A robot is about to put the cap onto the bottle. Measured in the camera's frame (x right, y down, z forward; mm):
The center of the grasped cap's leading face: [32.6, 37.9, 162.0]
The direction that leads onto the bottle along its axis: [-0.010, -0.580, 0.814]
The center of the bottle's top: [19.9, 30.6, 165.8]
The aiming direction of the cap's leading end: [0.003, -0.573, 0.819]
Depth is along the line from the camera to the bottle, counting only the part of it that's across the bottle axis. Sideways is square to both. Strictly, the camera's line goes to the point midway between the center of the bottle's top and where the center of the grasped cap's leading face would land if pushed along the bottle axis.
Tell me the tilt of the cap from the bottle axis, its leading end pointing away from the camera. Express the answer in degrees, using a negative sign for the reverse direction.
+1
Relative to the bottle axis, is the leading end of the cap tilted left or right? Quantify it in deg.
right, 1°
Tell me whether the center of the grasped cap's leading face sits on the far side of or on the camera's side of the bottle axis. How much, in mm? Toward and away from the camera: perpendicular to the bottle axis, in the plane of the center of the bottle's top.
far side, 6 mm
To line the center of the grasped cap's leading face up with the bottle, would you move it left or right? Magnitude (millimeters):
left, 11 mm
